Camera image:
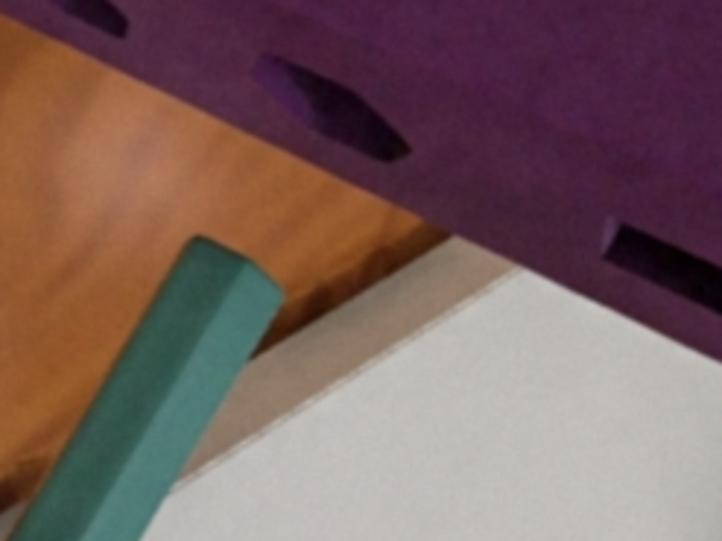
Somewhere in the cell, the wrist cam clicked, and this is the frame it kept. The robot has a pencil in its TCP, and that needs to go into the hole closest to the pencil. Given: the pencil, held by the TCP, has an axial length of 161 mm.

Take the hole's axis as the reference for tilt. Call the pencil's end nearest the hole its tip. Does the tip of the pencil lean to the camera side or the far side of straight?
It leans to the far side, by 7.5°.

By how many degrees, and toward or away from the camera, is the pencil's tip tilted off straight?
7.5 degrees, away from the camera.

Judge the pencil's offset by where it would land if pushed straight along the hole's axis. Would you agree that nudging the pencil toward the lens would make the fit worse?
No
